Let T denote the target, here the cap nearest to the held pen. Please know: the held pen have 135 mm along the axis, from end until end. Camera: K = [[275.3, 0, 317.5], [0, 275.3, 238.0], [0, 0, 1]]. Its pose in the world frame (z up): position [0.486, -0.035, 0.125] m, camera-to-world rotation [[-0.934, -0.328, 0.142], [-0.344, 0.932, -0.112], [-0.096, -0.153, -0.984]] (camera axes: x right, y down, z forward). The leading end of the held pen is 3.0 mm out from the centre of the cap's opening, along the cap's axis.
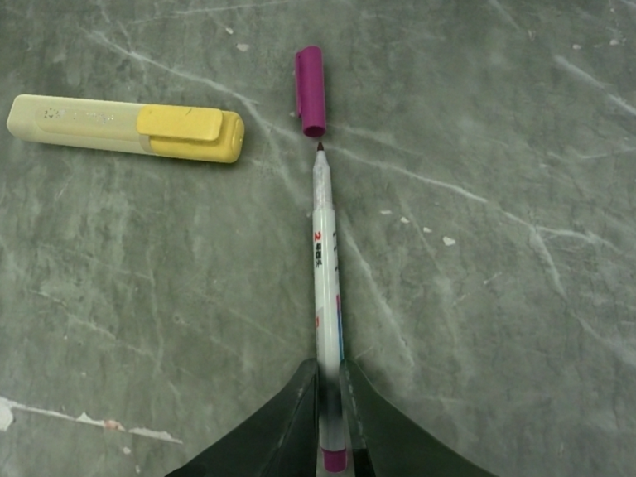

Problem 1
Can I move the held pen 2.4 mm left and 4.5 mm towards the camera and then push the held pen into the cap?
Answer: No. Swing the held pen's rear end 4° away from the camera, pivoting on its leading end. Then make that move, and push it straight in.
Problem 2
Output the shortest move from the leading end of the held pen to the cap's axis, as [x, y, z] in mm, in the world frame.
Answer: [1.9, 0.8, 4.6]
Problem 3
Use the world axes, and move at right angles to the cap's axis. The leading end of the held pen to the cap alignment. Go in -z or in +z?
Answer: +z
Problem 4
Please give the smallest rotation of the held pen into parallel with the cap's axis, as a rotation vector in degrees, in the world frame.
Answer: [-3, -1, 1]
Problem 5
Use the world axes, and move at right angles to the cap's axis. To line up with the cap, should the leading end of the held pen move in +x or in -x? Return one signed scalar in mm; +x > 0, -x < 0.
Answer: 1.9
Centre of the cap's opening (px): (314, 131)
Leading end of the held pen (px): (320, 142)
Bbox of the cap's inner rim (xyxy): [304, 126, 324, 137]
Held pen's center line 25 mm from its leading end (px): (322, 191)
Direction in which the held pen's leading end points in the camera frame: [-0.04, -0.98, 0.22]
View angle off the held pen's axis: 58°
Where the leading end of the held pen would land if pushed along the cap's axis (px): (319, 136)
